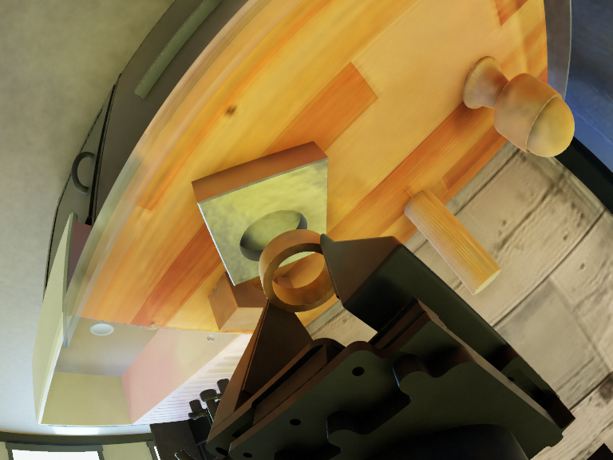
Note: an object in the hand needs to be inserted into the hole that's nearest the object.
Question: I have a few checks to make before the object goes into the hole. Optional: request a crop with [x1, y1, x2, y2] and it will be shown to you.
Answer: [210, 180, 360, 330]
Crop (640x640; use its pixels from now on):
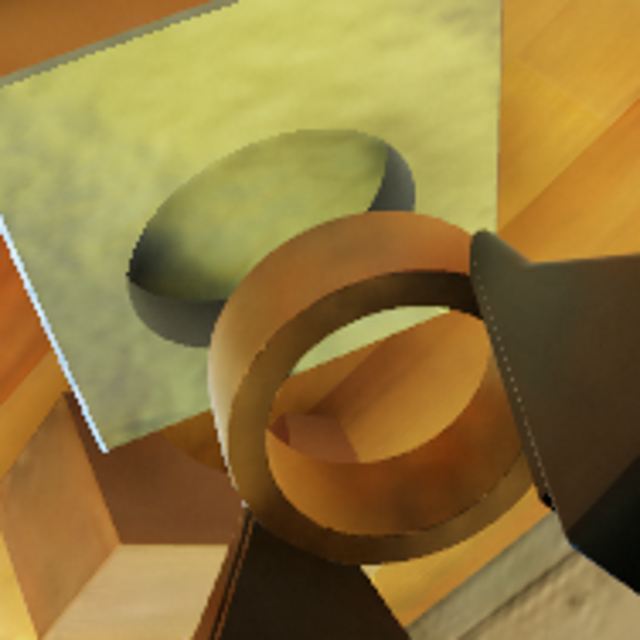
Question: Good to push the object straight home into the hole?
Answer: No. Swing the object's tail end 2 degrees right and 25 degrees away from the camera, pivoting on its leading end. Shift the object 3.7 mm left. Then guide it straight in.
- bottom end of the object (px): (370, 359)
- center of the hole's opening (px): (275, 246)
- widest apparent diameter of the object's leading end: 326 px
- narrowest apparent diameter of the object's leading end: 270 px
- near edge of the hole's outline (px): (225, 155)
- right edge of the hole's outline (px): (411, 173)
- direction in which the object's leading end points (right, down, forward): [-0.27, -0.41, 0.87]
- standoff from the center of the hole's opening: 22.2 mm
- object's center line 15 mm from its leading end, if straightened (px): (424, 457)
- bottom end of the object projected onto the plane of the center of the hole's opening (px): (299, 231)
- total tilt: 25 degrees
